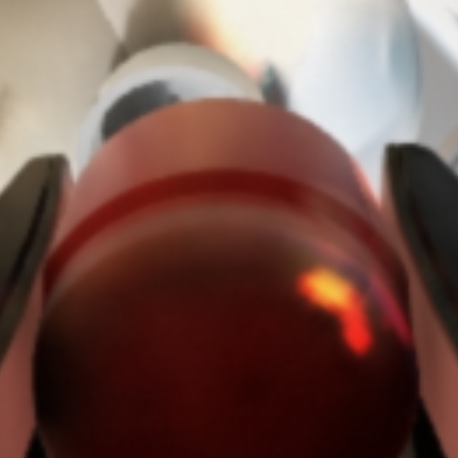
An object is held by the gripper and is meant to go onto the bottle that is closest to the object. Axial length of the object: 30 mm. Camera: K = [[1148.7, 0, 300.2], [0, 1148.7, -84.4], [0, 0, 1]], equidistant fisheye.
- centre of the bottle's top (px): (175, 163)
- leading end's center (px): (223, 246)
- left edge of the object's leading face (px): (64, 245)
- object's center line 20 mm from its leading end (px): (225, 346)
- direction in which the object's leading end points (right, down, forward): [-0.07, -0.09, 0.99]
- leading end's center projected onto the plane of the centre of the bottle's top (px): (223, 164)
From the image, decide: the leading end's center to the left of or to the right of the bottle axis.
right
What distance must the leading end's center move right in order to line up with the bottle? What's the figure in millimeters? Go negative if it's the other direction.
-5
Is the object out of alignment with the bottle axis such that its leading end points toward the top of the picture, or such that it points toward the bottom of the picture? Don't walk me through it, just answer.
up
